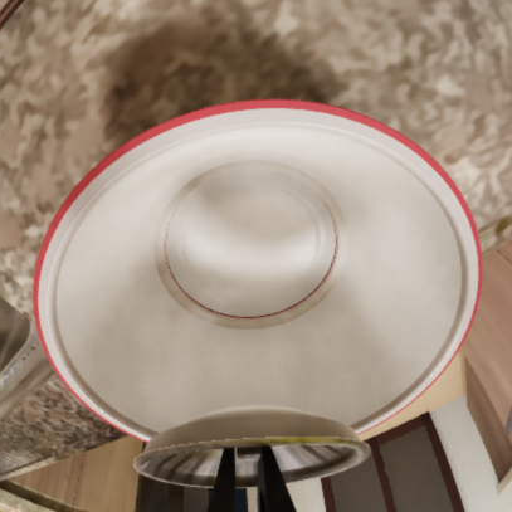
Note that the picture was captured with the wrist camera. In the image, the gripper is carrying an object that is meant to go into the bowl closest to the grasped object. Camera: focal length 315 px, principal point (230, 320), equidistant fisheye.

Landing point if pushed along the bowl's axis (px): (248, 404)
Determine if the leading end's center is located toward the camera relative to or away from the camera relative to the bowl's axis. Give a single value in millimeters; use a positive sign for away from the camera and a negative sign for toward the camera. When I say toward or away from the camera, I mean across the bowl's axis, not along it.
+26.5
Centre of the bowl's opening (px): (270, 359)
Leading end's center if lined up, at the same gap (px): (273, 385)
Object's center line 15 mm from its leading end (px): (252, 466)
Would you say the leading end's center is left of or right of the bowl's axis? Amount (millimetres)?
Left, 9.4 mm
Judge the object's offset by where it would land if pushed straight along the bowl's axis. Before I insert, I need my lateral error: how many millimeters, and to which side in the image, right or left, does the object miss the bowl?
9.4 mm, left
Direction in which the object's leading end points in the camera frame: [-0.02, -0.79, 0.61]
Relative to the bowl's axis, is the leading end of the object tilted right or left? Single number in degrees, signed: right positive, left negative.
+2
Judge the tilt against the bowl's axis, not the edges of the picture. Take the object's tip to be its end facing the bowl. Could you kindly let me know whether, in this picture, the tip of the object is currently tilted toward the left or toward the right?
The tip is tilted toward the right.
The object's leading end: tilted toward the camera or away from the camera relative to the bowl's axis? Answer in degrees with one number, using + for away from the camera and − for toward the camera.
-10
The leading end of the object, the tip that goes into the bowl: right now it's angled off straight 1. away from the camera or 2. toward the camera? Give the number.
2
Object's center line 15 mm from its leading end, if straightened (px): (253, 464)
